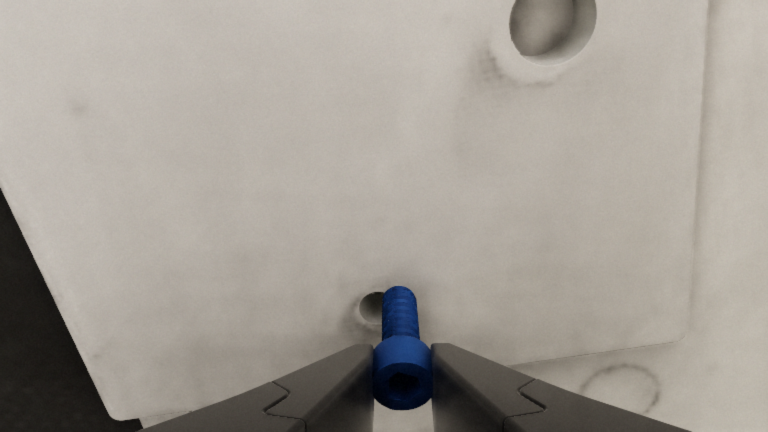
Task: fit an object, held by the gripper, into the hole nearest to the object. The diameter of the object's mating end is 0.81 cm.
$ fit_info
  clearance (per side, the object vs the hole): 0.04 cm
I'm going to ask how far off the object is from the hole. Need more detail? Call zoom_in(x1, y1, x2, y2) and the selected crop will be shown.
zoom_in(300, 260, 450, 410)
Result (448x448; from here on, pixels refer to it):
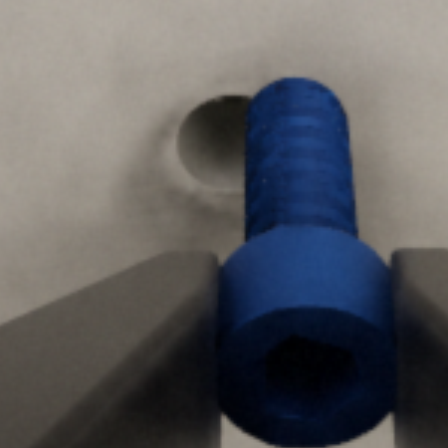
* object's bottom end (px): [296, 119]
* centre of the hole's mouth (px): [233, 145]
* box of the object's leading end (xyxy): [244, 77, 347, 161]
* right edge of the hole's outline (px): [289, 143]
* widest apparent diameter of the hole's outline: 110 px
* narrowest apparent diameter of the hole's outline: 94 px
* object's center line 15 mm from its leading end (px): [301, 245]
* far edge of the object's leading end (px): [297, 161]
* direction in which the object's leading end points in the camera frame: [0.00, -0.46, 0.89]
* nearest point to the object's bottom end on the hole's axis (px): [233, 155]
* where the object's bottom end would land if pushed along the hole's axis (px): [295, 109]
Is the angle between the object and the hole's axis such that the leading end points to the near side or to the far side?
near side
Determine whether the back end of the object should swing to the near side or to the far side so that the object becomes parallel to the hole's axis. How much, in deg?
4° to the near side
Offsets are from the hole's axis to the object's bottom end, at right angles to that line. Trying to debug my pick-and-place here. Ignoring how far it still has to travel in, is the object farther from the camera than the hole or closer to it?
Closer
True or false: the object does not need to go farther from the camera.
False
